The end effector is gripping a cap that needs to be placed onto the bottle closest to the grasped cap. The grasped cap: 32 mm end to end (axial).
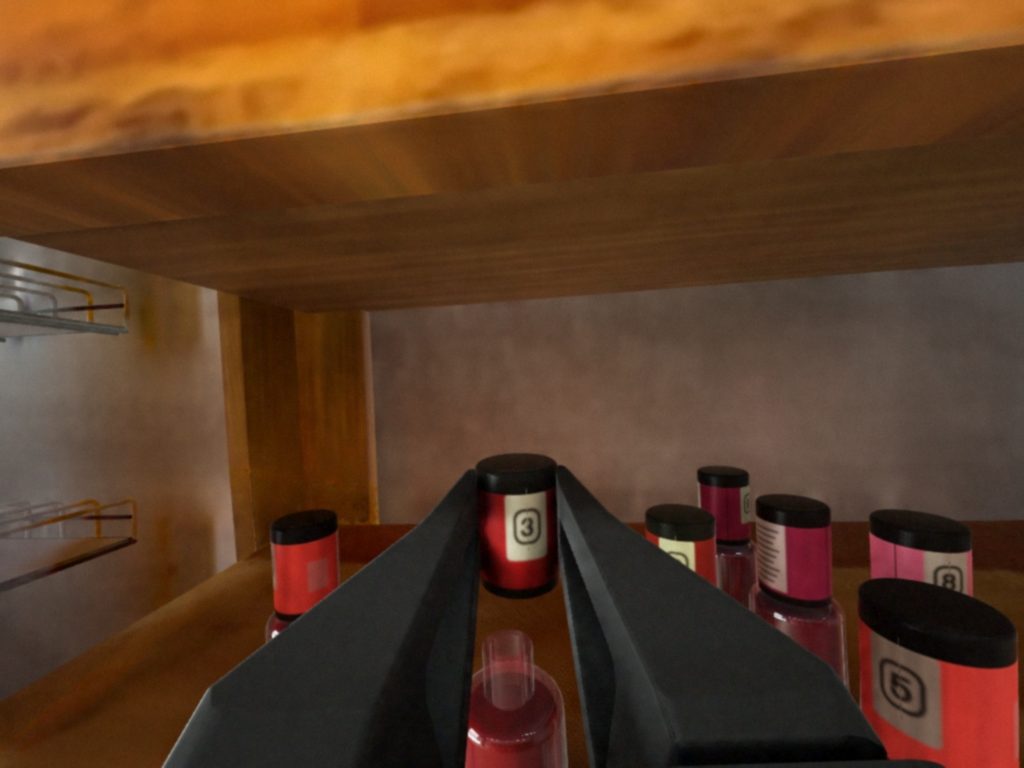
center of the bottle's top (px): (507, 644)
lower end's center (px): (520, 576)
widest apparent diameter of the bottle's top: 51 px
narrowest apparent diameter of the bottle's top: 33 px
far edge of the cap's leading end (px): (518, 557)
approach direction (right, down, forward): [0.04, 1.00, 0.01]
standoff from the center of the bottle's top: 14.4 mm
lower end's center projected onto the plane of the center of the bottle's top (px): (522, 628)
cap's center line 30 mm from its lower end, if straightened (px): (515, 467)
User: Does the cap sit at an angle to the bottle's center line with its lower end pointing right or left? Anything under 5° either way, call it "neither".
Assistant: neither
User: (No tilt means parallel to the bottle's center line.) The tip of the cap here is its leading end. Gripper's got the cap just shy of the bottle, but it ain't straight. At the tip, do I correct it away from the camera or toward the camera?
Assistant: Toward
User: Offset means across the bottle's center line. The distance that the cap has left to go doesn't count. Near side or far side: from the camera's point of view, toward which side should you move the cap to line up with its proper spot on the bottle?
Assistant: Near side
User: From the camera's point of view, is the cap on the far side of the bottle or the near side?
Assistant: The far side
